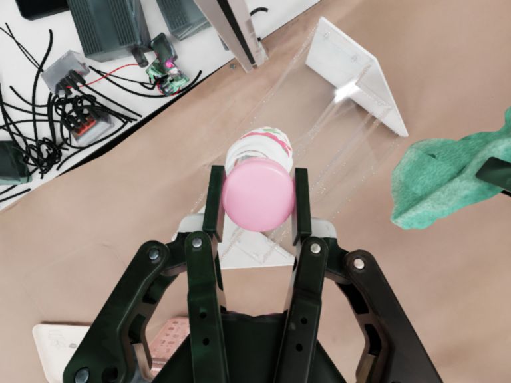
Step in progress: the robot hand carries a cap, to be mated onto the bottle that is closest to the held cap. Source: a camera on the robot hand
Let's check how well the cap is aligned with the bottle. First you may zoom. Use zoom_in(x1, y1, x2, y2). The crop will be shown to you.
zoom_in(170, 110, 310, 250)
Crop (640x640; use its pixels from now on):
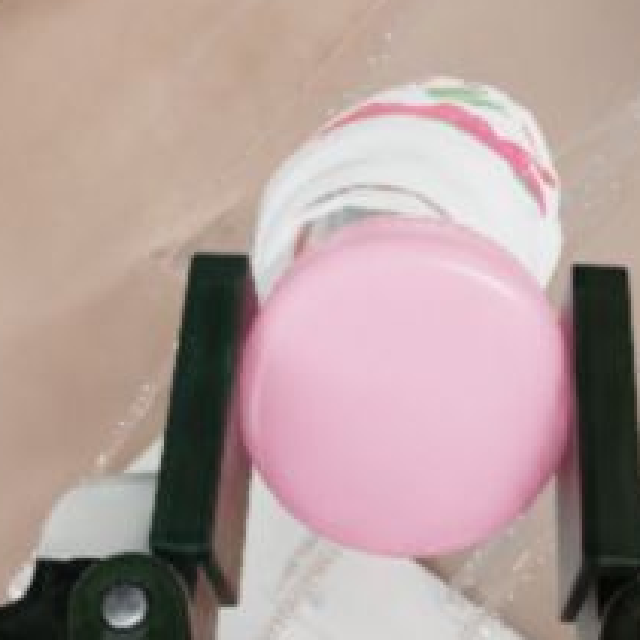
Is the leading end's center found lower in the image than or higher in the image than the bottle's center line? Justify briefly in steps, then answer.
Leading end at (407, 370), bottle at (362, 311)
Gap along the axis ≈ 25.4 mm
Pushed straight on, it lands at (423, 329)
Its miss has a component of 16.5 px down in the image
Scale that way ≈ 6.56 px/mm
Offset = 16.5 / 6.56 = 2.5 mm
Answer: Lower
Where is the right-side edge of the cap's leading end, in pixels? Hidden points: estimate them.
(563, 371)
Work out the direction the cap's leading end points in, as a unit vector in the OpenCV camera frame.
[0.03, -0.26, 0.97]
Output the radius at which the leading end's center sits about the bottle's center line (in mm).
9.5
